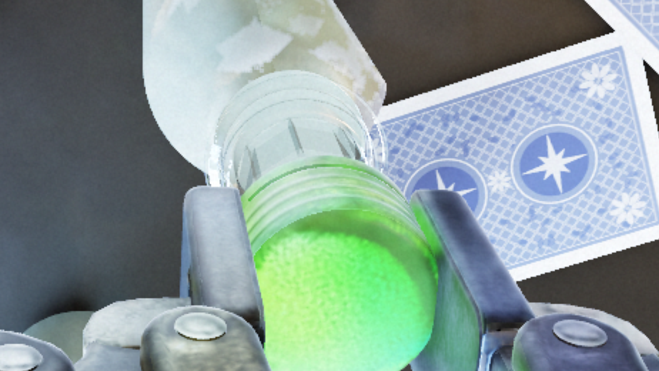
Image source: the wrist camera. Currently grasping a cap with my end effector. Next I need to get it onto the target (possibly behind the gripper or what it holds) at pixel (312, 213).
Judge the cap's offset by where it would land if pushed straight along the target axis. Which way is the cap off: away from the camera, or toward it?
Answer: toward

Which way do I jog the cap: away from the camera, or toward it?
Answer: away

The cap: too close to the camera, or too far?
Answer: Too close
